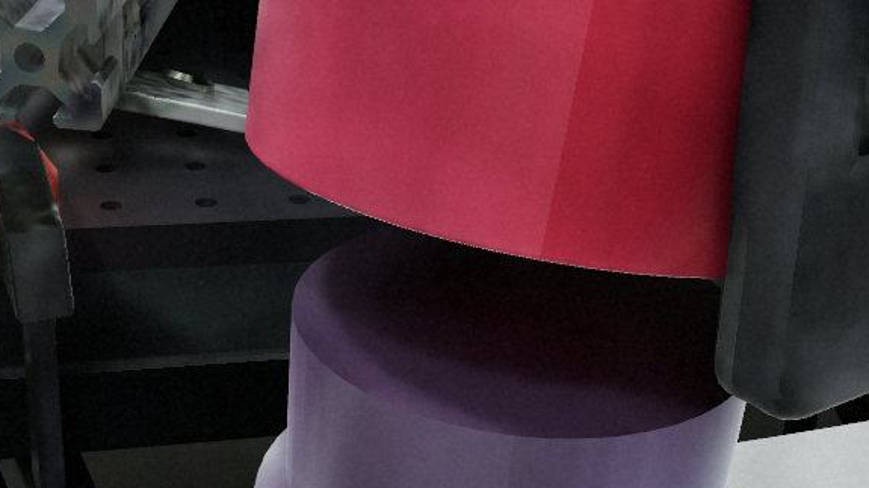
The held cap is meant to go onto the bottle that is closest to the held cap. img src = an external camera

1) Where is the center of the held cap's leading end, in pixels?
(537, 176)
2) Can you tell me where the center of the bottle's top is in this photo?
(520, 310)
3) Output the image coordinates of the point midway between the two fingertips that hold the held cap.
(613, 270)
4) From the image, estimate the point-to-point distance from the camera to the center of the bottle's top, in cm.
12.8 cm
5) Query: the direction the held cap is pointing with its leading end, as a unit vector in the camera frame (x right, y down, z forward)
[-0.13, 0.92, 0.36]
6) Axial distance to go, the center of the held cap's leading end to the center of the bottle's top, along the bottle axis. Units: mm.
13 mm
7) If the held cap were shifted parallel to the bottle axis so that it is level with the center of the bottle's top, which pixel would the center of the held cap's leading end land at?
(520, 304)
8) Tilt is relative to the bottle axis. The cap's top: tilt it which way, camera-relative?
Toward the camera.
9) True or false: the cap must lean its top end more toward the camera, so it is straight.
True
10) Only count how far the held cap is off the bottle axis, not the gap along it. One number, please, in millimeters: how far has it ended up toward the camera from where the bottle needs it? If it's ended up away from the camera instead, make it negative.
-1 mm
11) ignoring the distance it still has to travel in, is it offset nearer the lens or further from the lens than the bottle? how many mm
further from the lens, 1 mm
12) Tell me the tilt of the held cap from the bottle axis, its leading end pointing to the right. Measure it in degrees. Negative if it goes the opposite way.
-4
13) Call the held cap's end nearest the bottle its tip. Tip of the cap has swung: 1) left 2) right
1
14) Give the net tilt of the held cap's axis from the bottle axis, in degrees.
10°
